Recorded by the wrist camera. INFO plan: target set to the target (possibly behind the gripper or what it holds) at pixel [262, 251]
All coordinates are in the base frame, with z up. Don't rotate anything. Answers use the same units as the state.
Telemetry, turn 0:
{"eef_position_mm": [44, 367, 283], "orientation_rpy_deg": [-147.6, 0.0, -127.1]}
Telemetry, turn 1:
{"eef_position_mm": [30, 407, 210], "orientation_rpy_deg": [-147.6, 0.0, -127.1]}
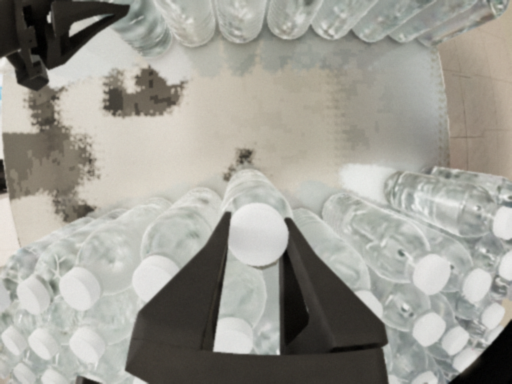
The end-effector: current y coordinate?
407 mm
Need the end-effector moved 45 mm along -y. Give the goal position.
[30, 362, 210]
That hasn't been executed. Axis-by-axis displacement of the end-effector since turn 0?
[-14, 40, -73]
